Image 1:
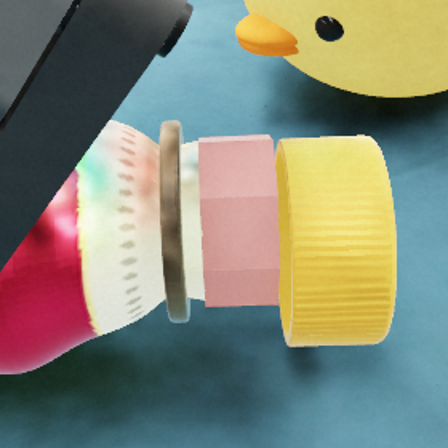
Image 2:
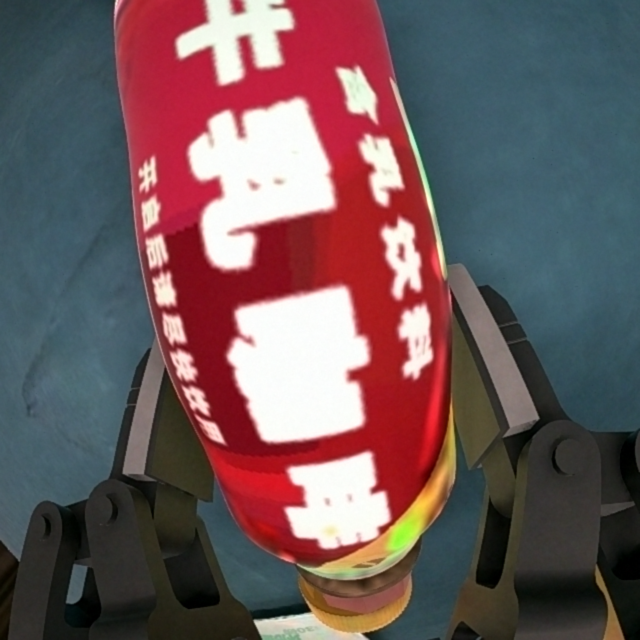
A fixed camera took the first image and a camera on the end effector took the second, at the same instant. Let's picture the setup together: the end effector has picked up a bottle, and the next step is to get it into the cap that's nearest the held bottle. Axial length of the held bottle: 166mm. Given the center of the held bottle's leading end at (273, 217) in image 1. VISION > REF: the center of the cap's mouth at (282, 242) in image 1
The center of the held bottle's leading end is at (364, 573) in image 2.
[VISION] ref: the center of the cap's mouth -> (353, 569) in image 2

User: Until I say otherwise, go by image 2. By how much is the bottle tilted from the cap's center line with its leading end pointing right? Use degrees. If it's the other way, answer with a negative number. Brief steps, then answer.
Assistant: Leading end at (364, 573)
50 mm back along its center line: (336, 457)
If it were straight, that would be at (334, 458)
The difference has a component of 1.8 px right
At about 4.43 px/mm, that's 1.8 / 4.43 = 0.4 mm
Its rear end leans asin(0.4 / 50) = 0° that way
=> 0
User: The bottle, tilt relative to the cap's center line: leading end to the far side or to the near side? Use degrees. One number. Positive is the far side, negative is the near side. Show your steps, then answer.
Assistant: If it were straight, the bottle would be seen about 32° from end-on
It's seen about 33° from end-on
Its rear end leans 33 - 32 = 1° to the far side, so its leading end points to the near side
=> -1
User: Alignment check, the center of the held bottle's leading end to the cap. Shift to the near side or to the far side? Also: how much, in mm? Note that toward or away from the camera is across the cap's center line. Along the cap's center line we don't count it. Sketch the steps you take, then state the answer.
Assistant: Image 2: leading end at (364, 573), cap at (353, 569)
Image 1: leading end at (273, 217), cap at (282, 242)
Let g be the gap along the axis, d the offset away from image 2's camera, and s the offset to the right in image 2
s ≈ 3.0 mm
In image 2 it looks -2.3 mm out along the axis: 0.55 g + 0.83 d - 0.02 s = -2.3
In image 1 it looks 1.4 mm out along the axis: 1.0 g + 0.03 d + 0.07 s = 1.4
Solving: g = 1.3 mm, d = -3.6 mm
=> 3.6 mm to the far side
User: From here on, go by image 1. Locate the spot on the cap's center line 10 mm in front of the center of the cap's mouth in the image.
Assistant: (226, 244)
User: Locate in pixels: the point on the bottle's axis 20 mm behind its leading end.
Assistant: (163, 221)
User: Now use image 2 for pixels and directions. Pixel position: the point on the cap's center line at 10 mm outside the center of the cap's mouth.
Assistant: (348, 553)
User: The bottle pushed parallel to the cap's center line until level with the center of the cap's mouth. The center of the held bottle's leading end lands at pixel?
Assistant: (364, 575)
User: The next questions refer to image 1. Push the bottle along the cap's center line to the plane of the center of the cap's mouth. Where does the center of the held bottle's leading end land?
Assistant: (280, 217)
